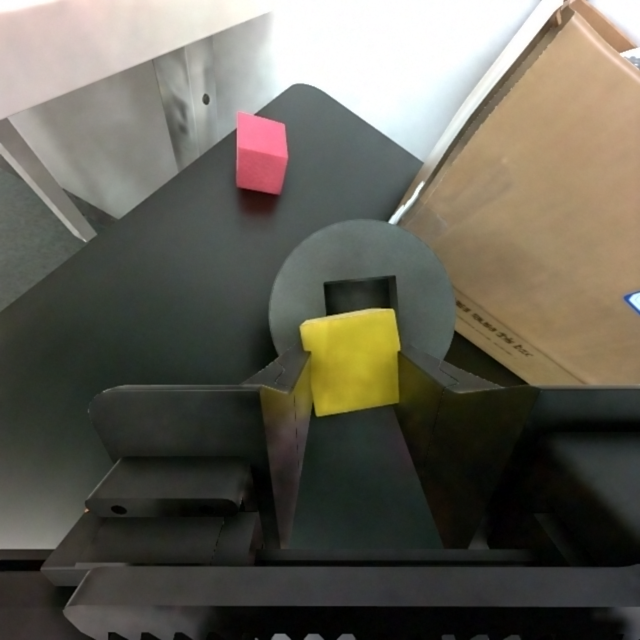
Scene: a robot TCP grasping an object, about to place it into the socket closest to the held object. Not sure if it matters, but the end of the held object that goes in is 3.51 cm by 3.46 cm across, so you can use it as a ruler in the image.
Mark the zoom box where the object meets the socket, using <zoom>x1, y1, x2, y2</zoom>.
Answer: <zoom>190, 220, 460, 490</zoom>
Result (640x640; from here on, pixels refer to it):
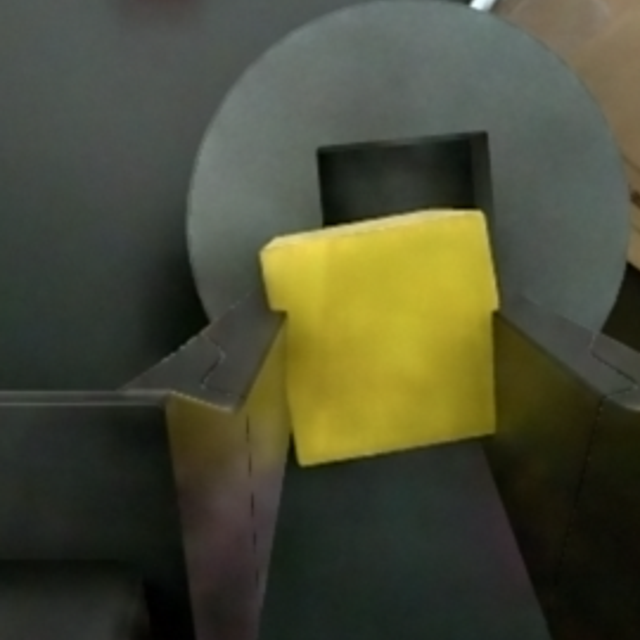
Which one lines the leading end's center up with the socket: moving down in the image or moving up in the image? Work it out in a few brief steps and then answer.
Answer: Leading end at (367, 302), socket at (409, 223)
Gap along the axis ≈ 1.0 mm
Pushed straight in, it lands at (366, 301)
Its miss has a component of 78.2 px down in the image
Scale that way ≈ 4.58 px/mm
Offset = 78.2 / 4.58 = 17.1 mm
Final answer: up
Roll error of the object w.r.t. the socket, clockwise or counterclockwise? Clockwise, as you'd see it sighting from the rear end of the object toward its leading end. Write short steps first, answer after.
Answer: Across its leading end, its midline runs from (287, 316) to (447, 288)
Matched to the socket, that would run from (286, 309) to (447, 294)
So it's rolled about 5° counterclockwise
Final answer: counterclockwise
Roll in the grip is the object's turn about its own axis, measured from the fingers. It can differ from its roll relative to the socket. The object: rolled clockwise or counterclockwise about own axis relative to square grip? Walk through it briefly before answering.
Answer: Across its leading end, its midline runs from (287, 316) to (447, 288)
Square in the fingers, that would run from (286, 302) to (448, 302)
So it's rolled about 10° counterclockwise
Final answer: counterclockwise
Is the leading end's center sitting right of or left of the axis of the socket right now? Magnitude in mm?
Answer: left, 9.2 mm
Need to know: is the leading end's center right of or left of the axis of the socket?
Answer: left
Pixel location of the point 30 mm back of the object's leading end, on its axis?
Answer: (384, 334)
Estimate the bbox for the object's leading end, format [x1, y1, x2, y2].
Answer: [273, 209, 459, 393]
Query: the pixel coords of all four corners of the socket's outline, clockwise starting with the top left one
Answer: (315, 146), (487, 129), (502, 299), (331, 315)
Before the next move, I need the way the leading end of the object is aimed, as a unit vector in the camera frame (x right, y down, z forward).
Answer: [0.01, -0.06, 1.00]
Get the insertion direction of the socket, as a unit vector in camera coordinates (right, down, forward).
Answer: [0.00, -0.04, 1.00]
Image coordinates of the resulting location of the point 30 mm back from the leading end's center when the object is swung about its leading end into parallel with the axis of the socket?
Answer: (386, 330)
